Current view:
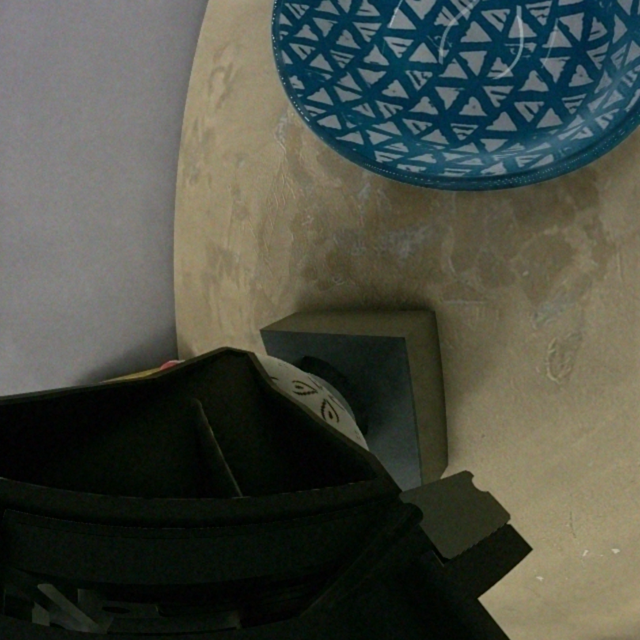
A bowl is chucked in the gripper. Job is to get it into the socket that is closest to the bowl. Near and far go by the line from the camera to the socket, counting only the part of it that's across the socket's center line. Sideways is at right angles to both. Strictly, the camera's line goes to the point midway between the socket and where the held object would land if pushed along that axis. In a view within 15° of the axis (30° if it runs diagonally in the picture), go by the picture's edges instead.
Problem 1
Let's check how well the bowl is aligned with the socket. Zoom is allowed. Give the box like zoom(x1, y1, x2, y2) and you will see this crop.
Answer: zoom(240, 270, 440, 470)
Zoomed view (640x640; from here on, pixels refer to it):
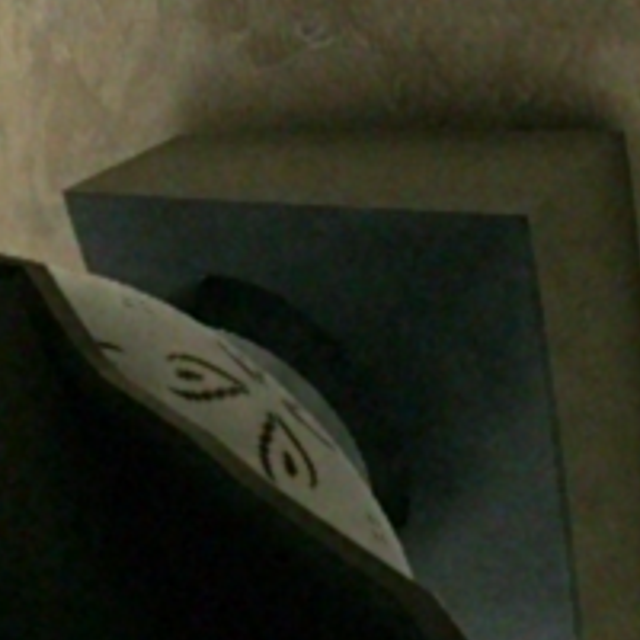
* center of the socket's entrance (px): [269, 428]
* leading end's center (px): [248, 448]
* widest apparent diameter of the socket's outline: 337 px
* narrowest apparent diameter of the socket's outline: 188 px
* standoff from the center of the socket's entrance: 10.3 mm
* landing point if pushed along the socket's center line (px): [288, 417]
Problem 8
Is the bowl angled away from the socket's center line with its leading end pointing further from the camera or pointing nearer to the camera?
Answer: further
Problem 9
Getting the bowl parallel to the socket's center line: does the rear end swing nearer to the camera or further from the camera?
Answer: further
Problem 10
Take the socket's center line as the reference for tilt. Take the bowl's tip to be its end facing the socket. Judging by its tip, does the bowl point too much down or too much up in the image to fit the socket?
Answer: up
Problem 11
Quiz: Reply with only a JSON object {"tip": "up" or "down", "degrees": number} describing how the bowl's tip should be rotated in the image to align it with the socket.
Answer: {"tip": "down", "degrees": 4.9}
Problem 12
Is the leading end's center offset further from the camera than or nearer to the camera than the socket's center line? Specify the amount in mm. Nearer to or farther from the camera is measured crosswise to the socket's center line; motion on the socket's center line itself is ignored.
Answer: 6.9 mm nearer
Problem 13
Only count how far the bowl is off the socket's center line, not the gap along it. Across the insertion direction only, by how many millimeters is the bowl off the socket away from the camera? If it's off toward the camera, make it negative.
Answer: -6.9 mm
